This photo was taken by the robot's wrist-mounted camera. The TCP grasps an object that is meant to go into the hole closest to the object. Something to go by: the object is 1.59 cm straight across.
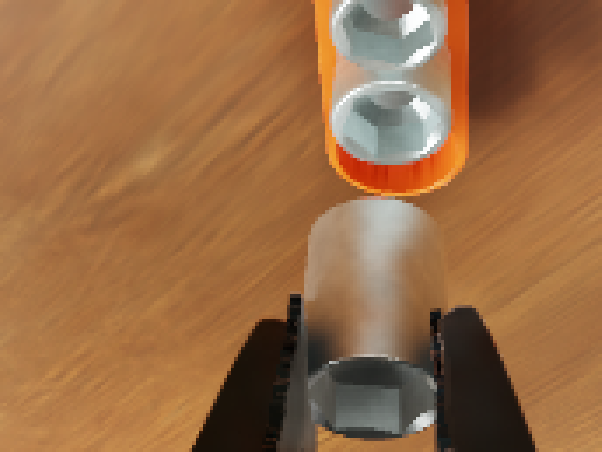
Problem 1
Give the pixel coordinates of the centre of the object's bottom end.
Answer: [377, 240]

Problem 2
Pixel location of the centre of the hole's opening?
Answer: [398, 153]

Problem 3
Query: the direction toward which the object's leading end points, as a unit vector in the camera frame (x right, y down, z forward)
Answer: [0.01, -0.61, 0.79]

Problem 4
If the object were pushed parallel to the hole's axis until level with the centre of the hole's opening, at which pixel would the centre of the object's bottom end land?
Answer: [380, 128]

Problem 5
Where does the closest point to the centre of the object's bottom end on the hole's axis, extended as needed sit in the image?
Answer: [397, 265]

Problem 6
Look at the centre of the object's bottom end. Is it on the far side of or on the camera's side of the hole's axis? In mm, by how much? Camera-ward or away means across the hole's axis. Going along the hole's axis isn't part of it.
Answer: 4.7 mm to the camera's side

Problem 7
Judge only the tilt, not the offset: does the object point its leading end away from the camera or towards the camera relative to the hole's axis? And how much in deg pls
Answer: 2° away

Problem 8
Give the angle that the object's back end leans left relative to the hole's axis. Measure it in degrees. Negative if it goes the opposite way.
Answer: 0
